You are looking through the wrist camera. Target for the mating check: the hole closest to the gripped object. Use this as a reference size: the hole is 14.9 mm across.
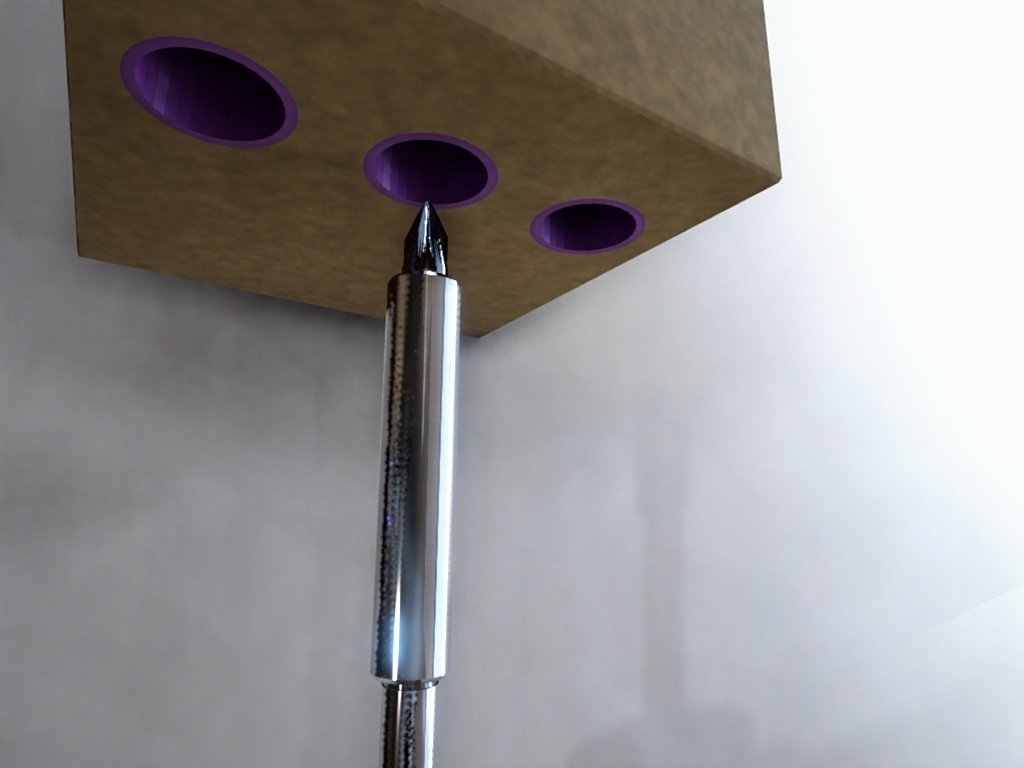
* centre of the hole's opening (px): (431,174)
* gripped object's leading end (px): (427,203)
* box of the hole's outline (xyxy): [374, 139, 488, 204]
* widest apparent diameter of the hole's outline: 115 px
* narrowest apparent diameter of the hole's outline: 63 px
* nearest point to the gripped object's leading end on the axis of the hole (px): (430,194)
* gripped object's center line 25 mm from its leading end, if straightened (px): (418,385)
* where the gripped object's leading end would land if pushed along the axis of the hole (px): (428,184)
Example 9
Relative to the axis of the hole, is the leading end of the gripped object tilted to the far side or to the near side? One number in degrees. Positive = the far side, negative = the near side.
-4
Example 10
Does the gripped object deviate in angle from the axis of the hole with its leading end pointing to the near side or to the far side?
near side
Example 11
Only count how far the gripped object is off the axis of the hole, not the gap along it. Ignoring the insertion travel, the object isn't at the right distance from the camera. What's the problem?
It's too far from the camera.
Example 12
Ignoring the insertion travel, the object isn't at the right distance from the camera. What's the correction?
Bring it closer to the camera.
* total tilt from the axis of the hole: 4°
